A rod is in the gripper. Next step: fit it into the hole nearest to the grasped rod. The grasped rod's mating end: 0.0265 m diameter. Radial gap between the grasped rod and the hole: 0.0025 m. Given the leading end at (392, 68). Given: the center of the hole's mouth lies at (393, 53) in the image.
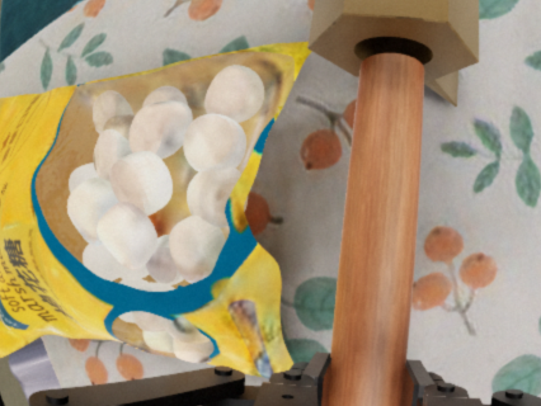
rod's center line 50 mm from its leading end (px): (384, 187)
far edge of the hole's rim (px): (392, 68)
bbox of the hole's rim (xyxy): [353, 36, 432, 68]
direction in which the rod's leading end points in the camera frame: [0.08, -0.99, 0.13]
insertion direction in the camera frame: [0.09, -1.00, 0.02]
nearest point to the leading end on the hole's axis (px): (392, 63)
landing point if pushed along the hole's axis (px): (393, 59)
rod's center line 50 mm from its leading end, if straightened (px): (382, 189)

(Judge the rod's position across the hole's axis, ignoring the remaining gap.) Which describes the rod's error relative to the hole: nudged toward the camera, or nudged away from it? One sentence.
It's nudged away from the camera.

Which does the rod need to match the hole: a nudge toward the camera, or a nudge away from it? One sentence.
It needs a nudge toward the camera.

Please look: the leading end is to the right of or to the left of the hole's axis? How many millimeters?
right, 0.2 mm

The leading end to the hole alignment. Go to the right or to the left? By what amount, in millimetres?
left, 0.2 mm

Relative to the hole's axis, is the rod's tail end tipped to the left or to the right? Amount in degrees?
0°

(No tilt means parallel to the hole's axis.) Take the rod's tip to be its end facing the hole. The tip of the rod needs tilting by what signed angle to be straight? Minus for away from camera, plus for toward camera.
+7°

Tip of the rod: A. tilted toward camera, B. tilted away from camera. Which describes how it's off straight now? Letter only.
B
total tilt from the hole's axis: 7°
